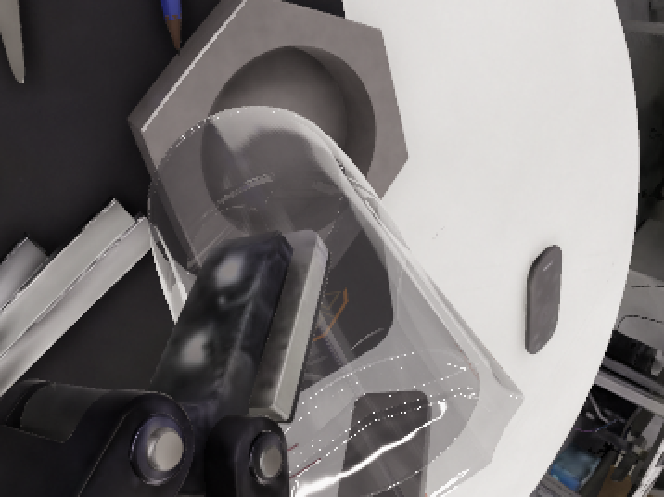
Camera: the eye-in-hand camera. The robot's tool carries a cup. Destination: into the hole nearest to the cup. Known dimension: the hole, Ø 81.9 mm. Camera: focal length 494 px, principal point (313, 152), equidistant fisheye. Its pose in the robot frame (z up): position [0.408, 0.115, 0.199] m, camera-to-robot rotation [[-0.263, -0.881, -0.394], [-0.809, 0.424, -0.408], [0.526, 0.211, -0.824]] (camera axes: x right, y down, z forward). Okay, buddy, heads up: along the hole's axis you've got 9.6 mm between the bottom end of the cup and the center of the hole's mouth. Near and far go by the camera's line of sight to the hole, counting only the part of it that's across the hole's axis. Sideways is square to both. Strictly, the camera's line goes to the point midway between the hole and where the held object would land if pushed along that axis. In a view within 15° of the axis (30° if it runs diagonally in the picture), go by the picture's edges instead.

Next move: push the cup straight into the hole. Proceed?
Not yet. Swing the cup's rear end 13 degrees toward the top of the picture and 7 degrees to the far side, pivoting on its leading end. Shift the cup 28.8 mm toward the top of the picture and 11.6 mm to the far side. Then guide it straight in.
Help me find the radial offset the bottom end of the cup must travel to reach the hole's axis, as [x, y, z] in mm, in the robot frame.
[8.6, -29.8, 0.0]
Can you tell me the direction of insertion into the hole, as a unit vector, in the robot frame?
[0.00, 0.00, -1.00]
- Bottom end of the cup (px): (250, 205)
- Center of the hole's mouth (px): (296, 146)
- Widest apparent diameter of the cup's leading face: 203 px
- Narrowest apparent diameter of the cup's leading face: 178 px
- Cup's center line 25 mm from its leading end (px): (267, 238)
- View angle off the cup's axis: 29 degrees
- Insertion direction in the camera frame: [-0.53, -0.21, 0.82]
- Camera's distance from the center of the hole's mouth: 20.1 cm
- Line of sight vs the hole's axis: 33 degrees
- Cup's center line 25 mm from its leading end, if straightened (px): (282, 227)
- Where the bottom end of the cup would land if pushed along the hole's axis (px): (240, 198)
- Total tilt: 14 degrees
